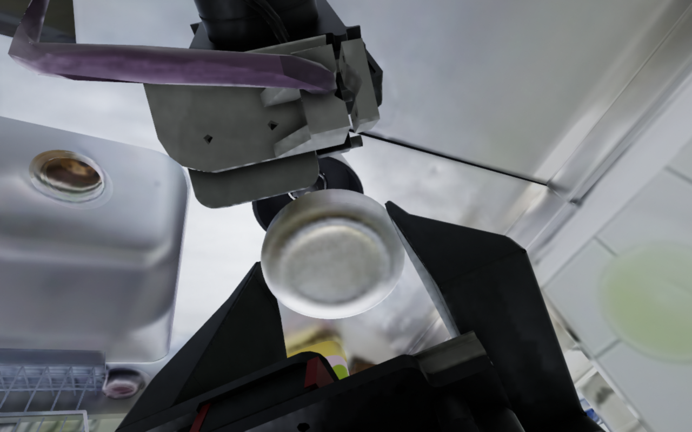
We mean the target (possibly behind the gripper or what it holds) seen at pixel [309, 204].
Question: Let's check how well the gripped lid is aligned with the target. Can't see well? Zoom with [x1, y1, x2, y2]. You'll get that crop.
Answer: [200, 150, 420, 370]
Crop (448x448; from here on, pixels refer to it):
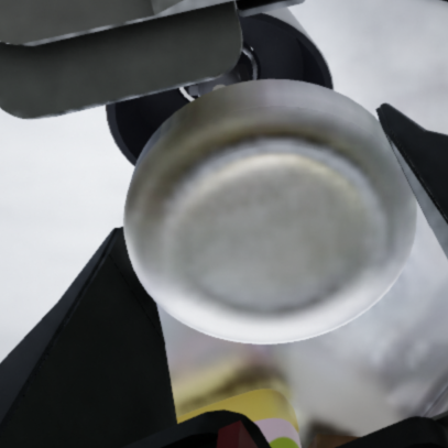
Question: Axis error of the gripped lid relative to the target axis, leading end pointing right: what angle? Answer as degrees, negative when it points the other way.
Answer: +4.4
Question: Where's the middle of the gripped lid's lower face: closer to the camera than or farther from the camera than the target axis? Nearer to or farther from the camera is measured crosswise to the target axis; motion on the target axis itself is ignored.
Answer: farther
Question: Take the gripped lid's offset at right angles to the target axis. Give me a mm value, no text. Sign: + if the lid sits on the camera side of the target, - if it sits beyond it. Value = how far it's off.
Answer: -3
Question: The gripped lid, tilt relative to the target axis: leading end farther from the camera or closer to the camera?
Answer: farther
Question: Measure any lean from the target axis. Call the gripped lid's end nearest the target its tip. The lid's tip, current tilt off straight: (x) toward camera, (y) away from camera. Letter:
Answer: y
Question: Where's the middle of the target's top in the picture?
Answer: (223, 110)
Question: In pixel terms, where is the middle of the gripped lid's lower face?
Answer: (270, 207)
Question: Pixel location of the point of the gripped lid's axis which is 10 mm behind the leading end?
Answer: (273, 232)
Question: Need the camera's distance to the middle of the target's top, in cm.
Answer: 18.5 cm
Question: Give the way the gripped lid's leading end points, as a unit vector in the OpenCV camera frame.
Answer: [-0.09, -0.47, 0.88]
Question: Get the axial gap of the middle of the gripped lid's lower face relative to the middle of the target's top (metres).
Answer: 0.038 m
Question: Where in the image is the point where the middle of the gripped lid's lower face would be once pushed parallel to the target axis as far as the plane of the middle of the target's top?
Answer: (248, 112)
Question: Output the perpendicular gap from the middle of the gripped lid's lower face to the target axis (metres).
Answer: 0.007 m
